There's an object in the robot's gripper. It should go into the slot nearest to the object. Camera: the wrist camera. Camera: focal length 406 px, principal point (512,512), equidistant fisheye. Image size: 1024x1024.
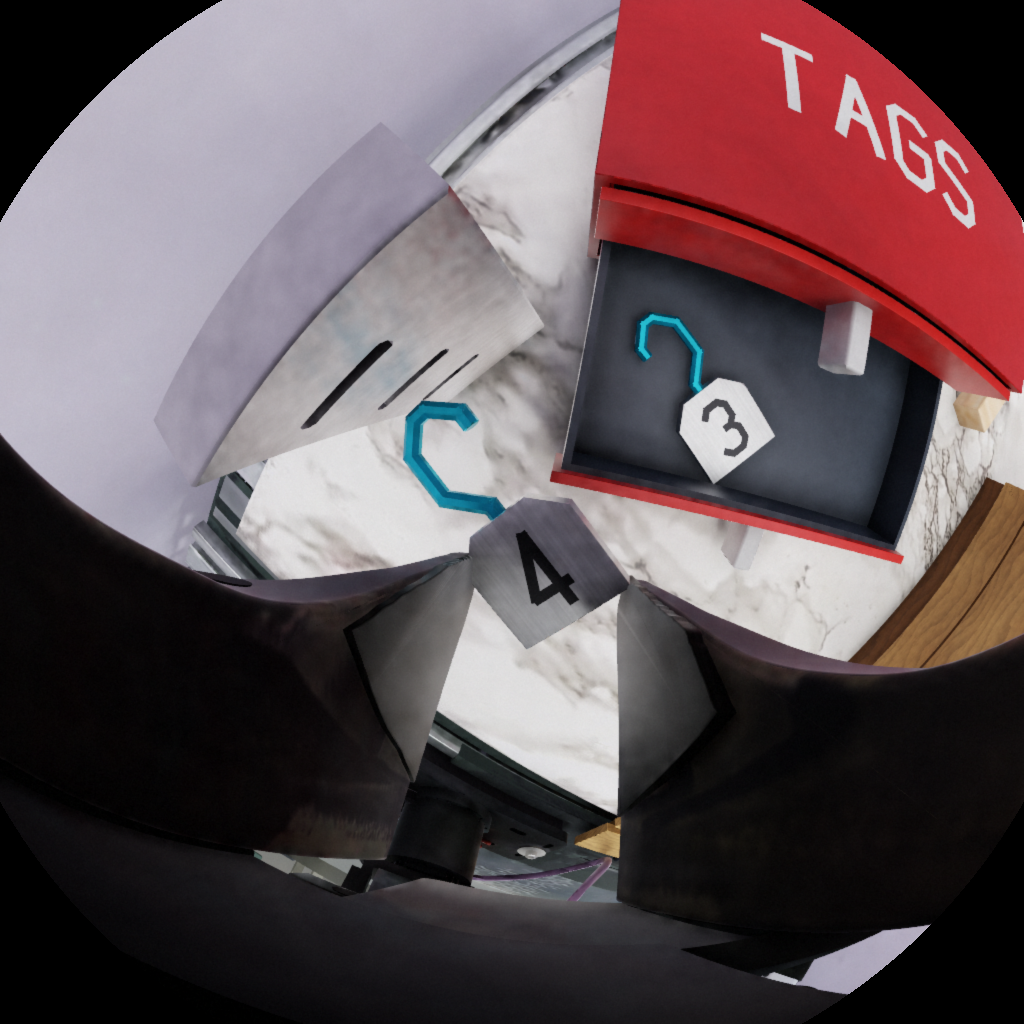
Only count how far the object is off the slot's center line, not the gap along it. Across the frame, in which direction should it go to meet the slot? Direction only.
right
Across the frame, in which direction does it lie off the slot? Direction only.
left
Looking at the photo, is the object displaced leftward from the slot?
Yes
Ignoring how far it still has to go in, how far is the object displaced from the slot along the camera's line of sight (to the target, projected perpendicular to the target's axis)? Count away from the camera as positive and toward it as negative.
+6.8 mm
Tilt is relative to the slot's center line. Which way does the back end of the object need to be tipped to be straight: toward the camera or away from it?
The back end needs to be tipped away from the camera.
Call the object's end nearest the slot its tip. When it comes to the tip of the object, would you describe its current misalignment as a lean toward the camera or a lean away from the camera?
Away
